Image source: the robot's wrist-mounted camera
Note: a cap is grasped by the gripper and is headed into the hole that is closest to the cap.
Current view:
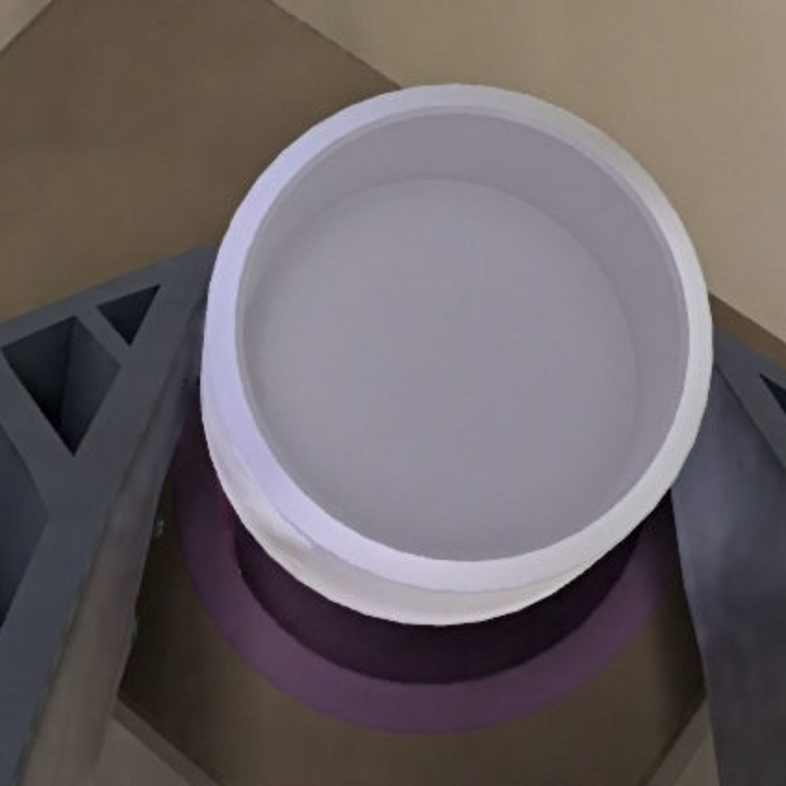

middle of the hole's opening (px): (434, 457)
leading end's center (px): (433, 382)
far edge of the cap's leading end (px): (406, 160)
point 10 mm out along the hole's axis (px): (425, 402)
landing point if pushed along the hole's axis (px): (450, 498)
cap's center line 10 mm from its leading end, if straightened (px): (424, 314)
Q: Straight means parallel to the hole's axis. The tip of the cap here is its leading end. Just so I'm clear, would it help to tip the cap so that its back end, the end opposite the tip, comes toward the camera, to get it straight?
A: No
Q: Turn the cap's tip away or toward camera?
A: toward
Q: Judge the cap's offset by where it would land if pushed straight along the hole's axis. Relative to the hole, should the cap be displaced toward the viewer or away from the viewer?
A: Away from the viewer
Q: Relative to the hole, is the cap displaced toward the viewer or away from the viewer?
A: Toward the viewer
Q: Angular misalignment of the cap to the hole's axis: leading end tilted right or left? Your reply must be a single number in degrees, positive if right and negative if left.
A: -9
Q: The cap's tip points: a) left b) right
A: a
